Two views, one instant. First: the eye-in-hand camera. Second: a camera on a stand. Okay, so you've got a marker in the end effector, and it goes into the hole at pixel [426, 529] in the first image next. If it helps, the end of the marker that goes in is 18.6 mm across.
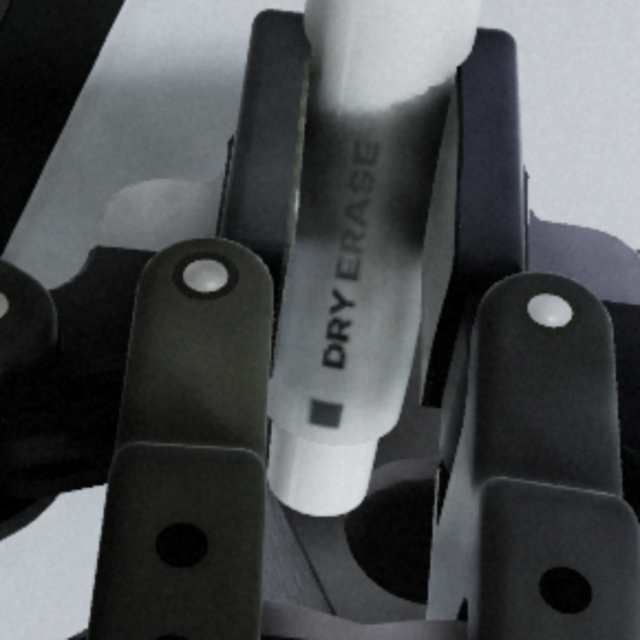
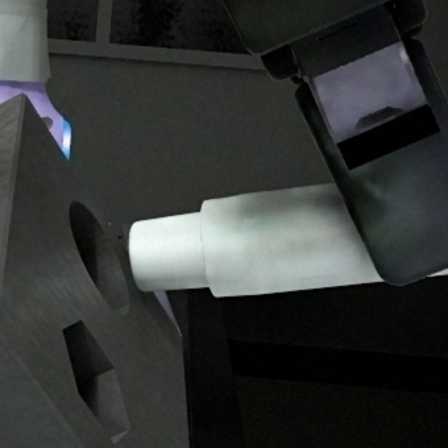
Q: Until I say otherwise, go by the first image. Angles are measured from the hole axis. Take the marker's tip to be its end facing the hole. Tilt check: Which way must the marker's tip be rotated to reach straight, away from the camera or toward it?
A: The tip must be rotated 17° away from the camera.
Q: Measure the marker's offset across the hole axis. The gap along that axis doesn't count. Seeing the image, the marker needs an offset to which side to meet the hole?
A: The right
